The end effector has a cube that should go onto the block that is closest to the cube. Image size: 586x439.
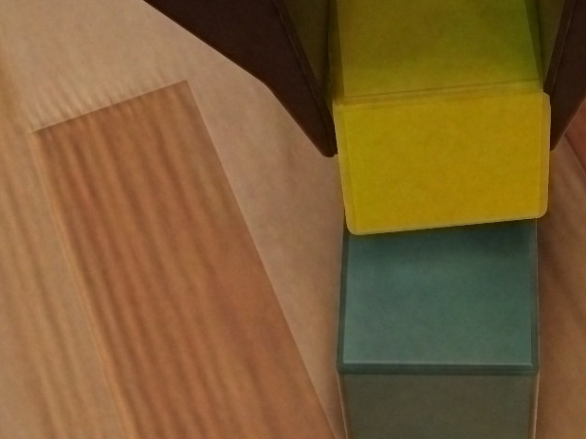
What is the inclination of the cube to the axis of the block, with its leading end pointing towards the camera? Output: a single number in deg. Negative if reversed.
4

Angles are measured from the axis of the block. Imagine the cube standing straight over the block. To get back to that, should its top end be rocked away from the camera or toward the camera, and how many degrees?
Toward the camera, 4 degrees.

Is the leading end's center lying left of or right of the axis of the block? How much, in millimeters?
0 mm

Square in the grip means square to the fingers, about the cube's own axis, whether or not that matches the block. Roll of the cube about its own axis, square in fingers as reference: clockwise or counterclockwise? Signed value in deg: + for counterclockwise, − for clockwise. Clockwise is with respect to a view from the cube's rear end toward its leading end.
5

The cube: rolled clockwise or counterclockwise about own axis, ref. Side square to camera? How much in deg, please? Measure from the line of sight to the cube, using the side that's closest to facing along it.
Counterclockwise, 4°

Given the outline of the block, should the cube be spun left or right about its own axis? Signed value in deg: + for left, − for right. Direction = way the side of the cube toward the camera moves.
6

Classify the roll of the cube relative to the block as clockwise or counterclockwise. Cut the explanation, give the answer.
Counterclockwise

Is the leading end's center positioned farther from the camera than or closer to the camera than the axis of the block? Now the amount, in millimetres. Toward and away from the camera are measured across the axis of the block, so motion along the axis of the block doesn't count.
Closer, 2 mm

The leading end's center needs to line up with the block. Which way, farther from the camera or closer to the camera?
Farther

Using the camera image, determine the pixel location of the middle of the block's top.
(439, 197)

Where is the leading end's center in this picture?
(437, 150)

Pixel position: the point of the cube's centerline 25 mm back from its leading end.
(432, 33)

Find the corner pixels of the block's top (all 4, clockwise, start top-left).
(350, 47), (533, 44), (540, 370), (333, 369)

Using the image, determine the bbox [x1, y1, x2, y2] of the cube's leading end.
[336, 66, 548, 239]

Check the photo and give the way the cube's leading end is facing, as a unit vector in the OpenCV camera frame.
[0.09, 0.60, 0.79]

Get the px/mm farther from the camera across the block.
5.3

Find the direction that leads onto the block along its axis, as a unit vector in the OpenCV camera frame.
[0.08, 0.55, 0.83]

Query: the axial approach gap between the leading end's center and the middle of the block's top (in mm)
15 mm

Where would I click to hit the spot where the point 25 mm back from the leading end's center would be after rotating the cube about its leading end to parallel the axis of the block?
(433, 42)

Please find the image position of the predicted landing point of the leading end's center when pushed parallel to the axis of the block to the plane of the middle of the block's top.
(440, 205)

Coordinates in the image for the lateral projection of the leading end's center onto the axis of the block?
(436, 141)

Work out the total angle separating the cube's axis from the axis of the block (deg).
4°

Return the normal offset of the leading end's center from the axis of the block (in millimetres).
2 mm
